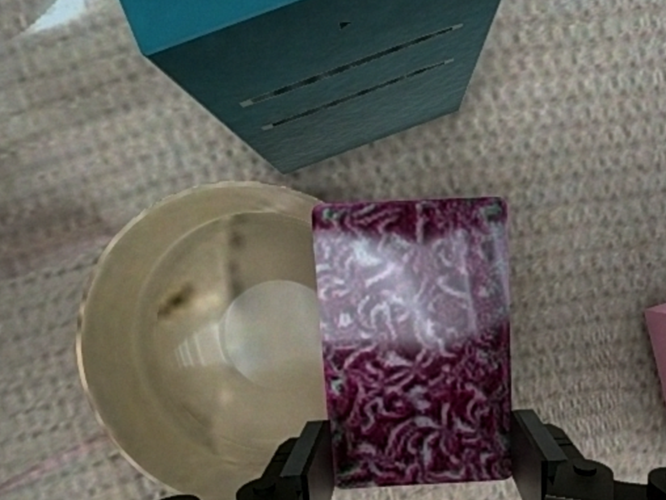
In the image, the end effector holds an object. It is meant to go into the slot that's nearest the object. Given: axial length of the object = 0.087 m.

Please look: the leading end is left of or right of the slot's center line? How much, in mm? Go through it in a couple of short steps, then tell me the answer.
Leading end at (409, 200), slot at (352, 65)
Gap along the axis ≈ 39.8 mm
Pushed straight in, it lands at (360, 62)
Its miss has a component of 8.5 px right
Scale that way ≈ 3.59 px/mm
Offset = 8.5 / 3.59 = 2.4 mm
Answer: right, 2.4 mm
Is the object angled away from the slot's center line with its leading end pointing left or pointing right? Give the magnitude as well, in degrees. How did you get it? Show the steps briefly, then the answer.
Leading end at (409, 200)
50 mm back along its center line: (418, 369)
If it were straight, that would be at (467, 359)
The difference has a component of 49.4 px left
At about 3.3 px/mm, that's 49.4 / 3.3 = 15.0 mm
Its back end leans asin(15.0 / 50) = 17° that way, so its leading end points right
Answer: right, 17 degrees
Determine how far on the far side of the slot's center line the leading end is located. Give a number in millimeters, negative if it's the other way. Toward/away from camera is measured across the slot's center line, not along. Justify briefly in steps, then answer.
Leading end at (409, 200), slot at (352, 65)
Gap along the axis ≈ 39.8 mm
Pushed straight in, it lands at (360, 62)
Its miss has a component of 0.6 px farther from the camera
Scale that way ≈ 1.53 px/mm
Offset = 0.6 / 1.53 = 0.4 mm
Answer: 0.4
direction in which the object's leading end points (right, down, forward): [-0.05, -0.99, -0.14]
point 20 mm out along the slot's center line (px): (377, 135)
